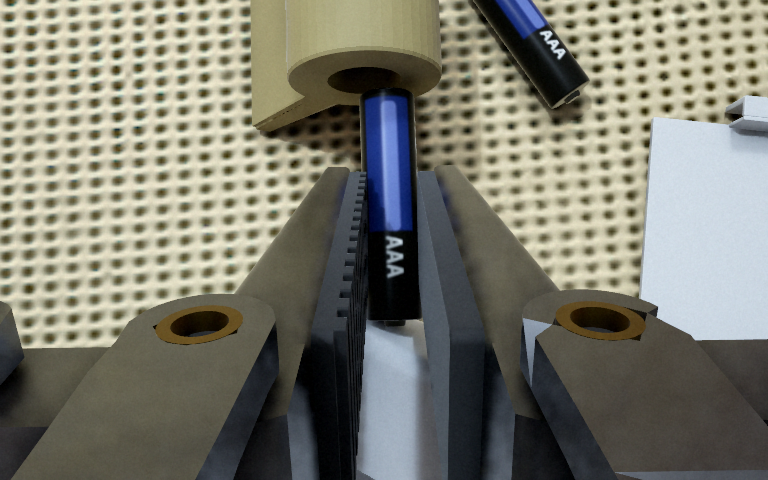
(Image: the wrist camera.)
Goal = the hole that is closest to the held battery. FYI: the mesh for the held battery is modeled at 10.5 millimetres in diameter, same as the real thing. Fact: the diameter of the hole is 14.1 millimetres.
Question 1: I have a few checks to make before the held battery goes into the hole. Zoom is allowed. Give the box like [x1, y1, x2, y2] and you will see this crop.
[190, 30, 490, 330]
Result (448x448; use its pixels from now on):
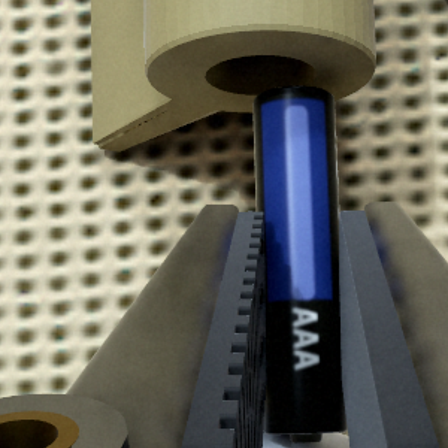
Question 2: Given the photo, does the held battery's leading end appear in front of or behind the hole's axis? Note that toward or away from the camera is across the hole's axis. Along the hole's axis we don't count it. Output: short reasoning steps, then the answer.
Leading end at [293, 96], hole at [261, 76]
Gap along the axis ≈ 2.1 mm
Pushed straight in, it lands at [293, 80]
Its miss has a component of 5.3 px away from the viewer
Scale that way ≈ 2.77 px/mm
Offset = 5.3 / 2.77 = 1.9 mm
Answer: Behind
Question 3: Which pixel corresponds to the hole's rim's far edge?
[262, 95]
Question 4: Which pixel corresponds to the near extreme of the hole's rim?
[259, 55]
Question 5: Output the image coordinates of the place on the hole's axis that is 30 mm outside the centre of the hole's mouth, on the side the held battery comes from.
[268, 310]
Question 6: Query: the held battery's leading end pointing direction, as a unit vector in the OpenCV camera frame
[-0.04, -0.99, 0.12]
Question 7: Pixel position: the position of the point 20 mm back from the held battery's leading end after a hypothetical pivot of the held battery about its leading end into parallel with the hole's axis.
[299, 249]
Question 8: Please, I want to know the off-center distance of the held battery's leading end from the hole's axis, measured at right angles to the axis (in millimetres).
4.5
